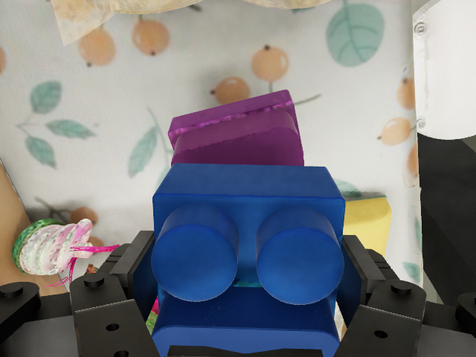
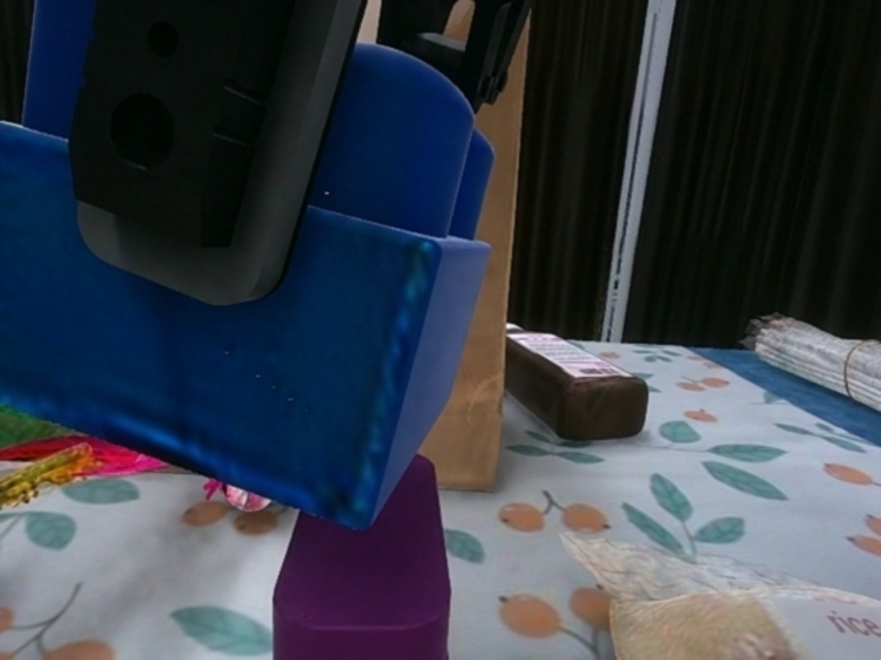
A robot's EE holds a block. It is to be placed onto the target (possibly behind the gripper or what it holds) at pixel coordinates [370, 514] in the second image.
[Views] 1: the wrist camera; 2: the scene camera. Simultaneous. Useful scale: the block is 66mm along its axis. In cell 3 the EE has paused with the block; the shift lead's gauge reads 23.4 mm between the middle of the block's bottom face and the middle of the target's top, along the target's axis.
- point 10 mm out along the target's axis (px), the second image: (372, 466)
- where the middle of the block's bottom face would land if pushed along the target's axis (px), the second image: (260, 508)
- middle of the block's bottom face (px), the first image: (247, 235)

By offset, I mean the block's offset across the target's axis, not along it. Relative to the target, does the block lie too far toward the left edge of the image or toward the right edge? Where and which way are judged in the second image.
It lies too far toward the left edge.
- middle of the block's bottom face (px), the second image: (259, 392)
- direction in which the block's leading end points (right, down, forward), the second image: [-0.25, 0.95, 0.19]
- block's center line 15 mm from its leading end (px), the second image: (275, 313)
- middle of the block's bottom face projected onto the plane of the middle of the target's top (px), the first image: (245, 205)
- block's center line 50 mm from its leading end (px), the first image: (246, 307)

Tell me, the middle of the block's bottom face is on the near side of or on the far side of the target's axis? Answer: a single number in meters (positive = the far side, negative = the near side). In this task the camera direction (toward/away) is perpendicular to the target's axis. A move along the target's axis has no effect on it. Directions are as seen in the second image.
0.0043
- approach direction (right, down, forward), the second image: [-0.06, 0.97, 0.22]

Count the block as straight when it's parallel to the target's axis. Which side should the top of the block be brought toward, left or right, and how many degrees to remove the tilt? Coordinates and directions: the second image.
Left, 11°

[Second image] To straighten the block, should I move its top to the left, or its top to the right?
Top to the left
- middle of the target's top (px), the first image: (237, 166)
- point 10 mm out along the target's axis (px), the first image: (238, 177)

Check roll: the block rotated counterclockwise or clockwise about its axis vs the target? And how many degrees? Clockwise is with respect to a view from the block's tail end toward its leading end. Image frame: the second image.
clockwise, 15°

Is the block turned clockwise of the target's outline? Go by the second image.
Yes.

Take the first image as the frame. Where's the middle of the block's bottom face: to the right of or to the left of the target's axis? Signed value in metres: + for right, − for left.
0.0026

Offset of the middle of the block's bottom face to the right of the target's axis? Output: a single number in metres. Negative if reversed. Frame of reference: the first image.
0.0026

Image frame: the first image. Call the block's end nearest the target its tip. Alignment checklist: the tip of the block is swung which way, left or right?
right

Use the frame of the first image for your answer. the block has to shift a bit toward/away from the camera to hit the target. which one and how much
toward, 20.9 mm
